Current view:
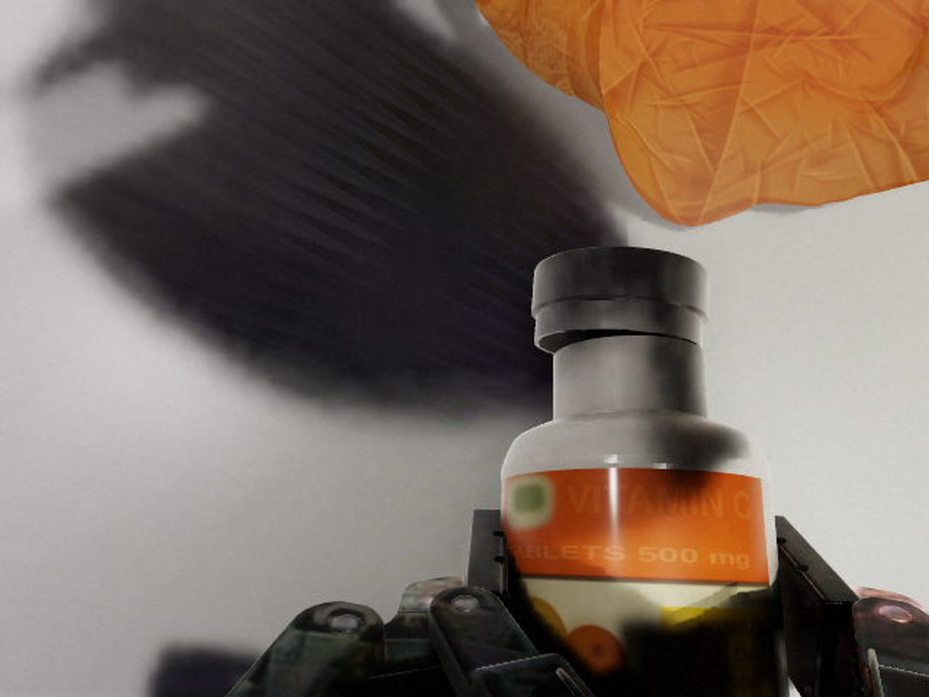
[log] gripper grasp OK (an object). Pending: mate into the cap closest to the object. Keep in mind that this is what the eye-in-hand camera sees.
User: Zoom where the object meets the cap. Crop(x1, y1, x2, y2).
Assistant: crop(399, 167, 929, 697)
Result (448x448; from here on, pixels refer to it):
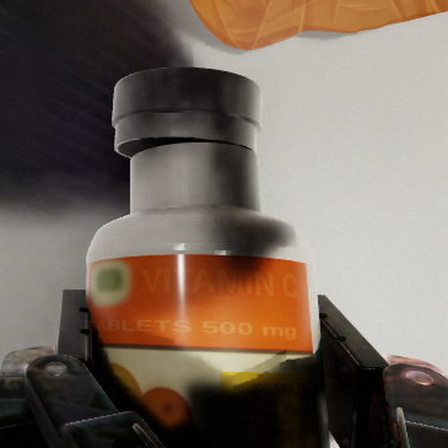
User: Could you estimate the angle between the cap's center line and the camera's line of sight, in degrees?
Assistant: 78°
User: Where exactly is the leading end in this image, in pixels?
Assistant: x=193, y=161
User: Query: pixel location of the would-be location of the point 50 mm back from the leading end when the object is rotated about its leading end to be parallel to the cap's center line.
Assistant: x=184, y=360
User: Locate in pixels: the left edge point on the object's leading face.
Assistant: x=130, y=162
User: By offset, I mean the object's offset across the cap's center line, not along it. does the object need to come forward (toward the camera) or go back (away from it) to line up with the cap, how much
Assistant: back, 3 mm
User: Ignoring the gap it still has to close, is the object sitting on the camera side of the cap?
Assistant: Yes
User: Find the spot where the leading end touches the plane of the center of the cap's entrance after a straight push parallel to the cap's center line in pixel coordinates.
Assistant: x=193, y=150
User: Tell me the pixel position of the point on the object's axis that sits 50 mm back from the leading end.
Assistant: x=199, y=362
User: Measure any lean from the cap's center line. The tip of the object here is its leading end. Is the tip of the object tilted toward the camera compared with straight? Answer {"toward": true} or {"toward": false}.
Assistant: {"toward": false}
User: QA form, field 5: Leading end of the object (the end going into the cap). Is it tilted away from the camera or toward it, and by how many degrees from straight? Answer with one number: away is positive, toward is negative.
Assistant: 5°
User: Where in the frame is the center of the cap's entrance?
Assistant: x=183, y=152
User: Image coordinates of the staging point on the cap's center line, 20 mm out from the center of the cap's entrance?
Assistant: x=179, y=227
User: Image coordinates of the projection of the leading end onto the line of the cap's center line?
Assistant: x=183, y=163
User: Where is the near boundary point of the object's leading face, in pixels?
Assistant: x=194, y=142
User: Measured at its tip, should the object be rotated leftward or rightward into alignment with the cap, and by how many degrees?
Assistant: Rightward, 4°
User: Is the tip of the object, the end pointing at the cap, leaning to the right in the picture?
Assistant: No
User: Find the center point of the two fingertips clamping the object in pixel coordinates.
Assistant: x=187, y=321
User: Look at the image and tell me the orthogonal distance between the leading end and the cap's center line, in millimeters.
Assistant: 4 mm
